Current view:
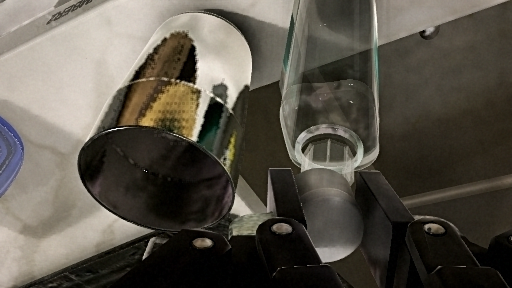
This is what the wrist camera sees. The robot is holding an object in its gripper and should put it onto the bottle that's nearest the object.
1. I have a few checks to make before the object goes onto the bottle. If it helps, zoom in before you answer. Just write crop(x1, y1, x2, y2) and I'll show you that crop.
crop(240, 130, 390, 280)
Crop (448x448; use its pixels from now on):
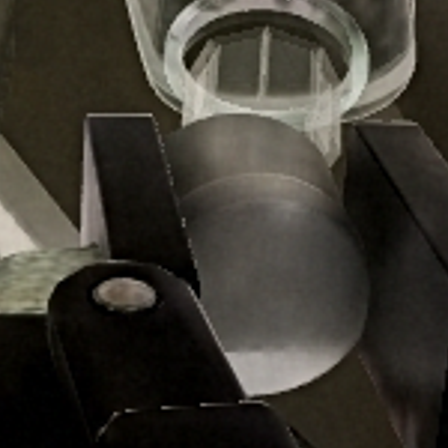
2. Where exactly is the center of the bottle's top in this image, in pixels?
[259, 148]
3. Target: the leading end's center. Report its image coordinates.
[229, 205]
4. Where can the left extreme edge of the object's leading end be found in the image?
[124, 207]
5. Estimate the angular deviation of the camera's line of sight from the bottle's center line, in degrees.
49
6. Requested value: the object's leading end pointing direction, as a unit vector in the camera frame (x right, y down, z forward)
[-0.06, -0.43, 0.90]
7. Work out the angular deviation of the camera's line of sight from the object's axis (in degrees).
33
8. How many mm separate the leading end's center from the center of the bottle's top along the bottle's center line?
10.0 mm
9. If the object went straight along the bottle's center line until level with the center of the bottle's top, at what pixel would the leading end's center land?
[235, 136]
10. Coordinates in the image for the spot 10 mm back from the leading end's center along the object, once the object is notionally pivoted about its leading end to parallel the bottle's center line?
[223, 279]
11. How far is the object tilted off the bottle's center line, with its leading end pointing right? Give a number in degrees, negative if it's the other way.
-12
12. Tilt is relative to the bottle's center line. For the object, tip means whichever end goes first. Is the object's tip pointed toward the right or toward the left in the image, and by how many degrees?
Toward the left, 12°
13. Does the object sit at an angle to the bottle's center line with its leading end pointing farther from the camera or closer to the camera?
Farther
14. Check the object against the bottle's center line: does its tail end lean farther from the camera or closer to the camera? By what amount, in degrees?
20° closer
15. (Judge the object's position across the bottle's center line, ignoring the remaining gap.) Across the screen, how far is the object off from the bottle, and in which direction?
2.8 mm to the left
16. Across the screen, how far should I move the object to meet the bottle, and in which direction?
2.8 mm to the right
